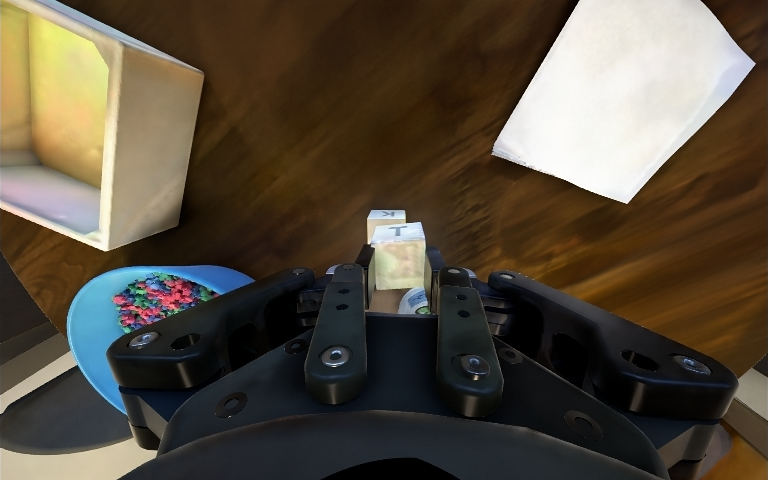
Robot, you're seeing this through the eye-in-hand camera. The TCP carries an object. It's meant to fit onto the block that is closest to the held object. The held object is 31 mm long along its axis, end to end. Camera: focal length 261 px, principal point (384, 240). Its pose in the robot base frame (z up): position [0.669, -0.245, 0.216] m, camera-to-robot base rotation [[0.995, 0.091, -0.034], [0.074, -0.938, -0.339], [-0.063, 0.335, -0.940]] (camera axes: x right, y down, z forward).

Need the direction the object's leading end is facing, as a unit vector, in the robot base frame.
[-0.01, 0.00, -1.00]
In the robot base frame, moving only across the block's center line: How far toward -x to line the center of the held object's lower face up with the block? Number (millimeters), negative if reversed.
10.3
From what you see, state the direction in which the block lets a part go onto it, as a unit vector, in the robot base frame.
[0.00, 0.00, -1.00]
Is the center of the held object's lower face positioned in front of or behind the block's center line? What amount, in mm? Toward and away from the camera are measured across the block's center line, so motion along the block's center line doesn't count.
In front, 4.6 mm
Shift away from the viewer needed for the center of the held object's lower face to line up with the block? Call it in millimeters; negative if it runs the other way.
4.6
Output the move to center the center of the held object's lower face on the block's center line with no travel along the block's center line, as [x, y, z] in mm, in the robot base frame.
[-10.3, -4.5, 0.0]
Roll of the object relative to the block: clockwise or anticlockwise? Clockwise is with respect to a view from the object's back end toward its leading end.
Anticlockwise
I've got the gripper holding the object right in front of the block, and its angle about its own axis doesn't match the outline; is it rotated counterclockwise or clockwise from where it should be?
It's rotated 6° counterclockwise from where it should be.
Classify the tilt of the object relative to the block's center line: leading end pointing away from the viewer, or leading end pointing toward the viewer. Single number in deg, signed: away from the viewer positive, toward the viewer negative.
0
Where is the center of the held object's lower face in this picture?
(399, 245)
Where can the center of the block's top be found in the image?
(386, 236)
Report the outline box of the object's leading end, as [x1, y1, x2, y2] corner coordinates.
[374, 221, 423, 267]
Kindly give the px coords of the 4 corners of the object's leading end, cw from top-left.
(374, 225), (421, 221), (423, 263), (380, 267)
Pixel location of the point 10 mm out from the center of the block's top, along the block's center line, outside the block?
(385, 241)
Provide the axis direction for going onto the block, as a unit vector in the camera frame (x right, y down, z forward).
[0.06, -0.33, 0.94]
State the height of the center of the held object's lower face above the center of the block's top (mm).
27.1 mm
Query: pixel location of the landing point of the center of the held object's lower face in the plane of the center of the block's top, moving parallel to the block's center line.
(400, 232)
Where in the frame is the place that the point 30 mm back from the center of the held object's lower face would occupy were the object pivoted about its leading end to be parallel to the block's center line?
(399, 264)
